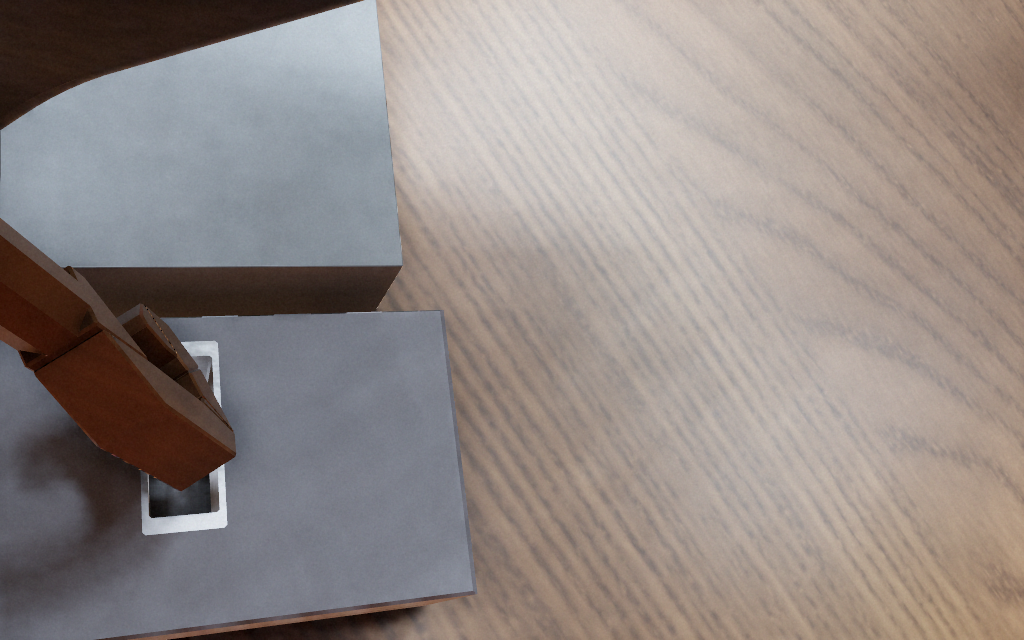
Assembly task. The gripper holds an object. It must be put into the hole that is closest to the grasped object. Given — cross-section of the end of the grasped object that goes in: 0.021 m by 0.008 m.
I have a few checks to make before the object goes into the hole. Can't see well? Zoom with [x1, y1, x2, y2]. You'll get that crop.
[0, 140, 500, 640]
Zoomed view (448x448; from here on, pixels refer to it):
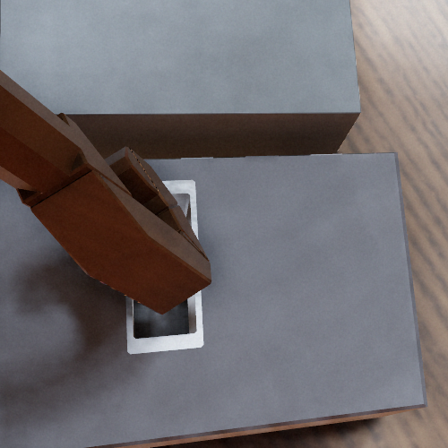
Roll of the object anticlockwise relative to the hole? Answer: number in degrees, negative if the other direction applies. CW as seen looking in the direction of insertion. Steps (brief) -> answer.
Across its leading end, its midline runs from [146, 264] to [195, 233]
Matched to the hole, that would run from [143, 253] to [197, 243]
So it's rolled about 24° anticlockwise
Answer: 24
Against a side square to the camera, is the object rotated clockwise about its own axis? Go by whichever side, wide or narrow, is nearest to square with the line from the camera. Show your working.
Across its leading end, its midline runs from [146, 264] to [195, 233]
Square to the camera, that would run from [152, 271] to [188, 226]
So it's rolled about 23° clockwise
Answer: yes
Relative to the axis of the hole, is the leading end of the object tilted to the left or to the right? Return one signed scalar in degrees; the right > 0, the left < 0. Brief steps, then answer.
Leading end at [170, 248]
30 mm back along its center line: [56, 167]
If it were straight, that would be at [178, 189]
The difference has a component of 125.1 px to the left
At about 9.53 px/mm, that's 125.1 / 9.53 = 13.1 mm
Its tail end leans asin(13.1 / 30) = 26° that way, so its leading end points to the right
Answer: 26
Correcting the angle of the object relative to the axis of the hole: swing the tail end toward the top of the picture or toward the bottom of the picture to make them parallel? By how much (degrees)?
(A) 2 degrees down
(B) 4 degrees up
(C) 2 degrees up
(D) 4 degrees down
D
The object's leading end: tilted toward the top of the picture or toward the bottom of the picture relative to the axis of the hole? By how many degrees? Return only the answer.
4 degrees down
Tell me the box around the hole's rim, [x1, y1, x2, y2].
[129, 193, 197, 339]
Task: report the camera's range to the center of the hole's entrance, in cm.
14.4 cm
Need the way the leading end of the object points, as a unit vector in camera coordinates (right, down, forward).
[0.13, 0.39, 0.91]
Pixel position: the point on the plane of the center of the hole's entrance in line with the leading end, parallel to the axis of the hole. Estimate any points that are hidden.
[168, 263]
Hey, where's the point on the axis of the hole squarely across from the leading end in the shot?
[164, 248]
